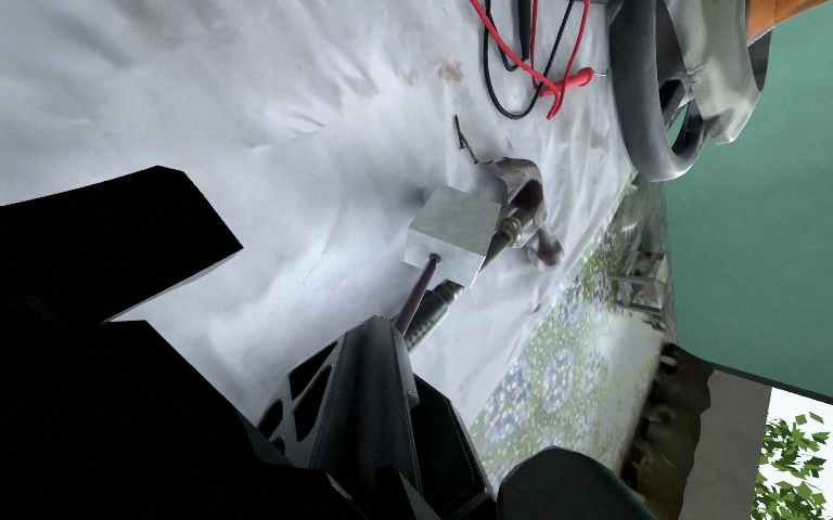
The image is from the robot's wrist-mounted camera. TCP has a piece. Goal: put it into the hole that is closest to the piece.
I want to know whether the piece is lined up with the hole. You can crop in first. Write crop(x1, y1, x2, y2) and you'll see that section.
crop(390, 230, 500, 340)
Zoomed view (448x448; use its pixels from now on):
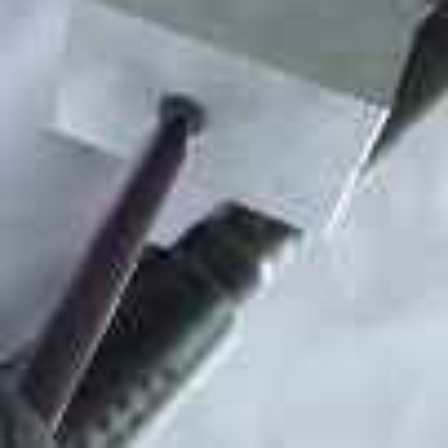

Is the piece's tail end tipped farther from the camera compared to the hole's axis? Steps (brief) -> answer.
If it were straight, the piece would be seen about 47° from end-on
It's seen about 50° from end-on
Its tail end leans 50 - 47 = 3° farther from the camera, so its leading end points closer to the camera
So: yes

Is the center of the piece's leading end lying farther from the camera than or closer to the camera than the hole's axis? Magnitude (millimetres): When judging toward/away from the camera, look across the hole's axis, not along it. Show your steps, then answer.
Leading end at (177, 121), hole at (181, 115)
Gap along the axis ≈ 1.1 mm
Pushed straight in, it lands at (180, 115)
Its miss has a component of 0.9 px farther from the camera
Scale that way ≈ 5.68 px/mm
Offset = 0.9 / 5.68 = 0.2 mm
So: farther, 0.2 mm
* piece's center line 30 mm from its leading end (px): (75, 320)
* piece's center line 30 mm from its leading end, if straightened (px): (77, 311)
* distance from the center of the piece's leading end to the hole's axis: 0.2 mm
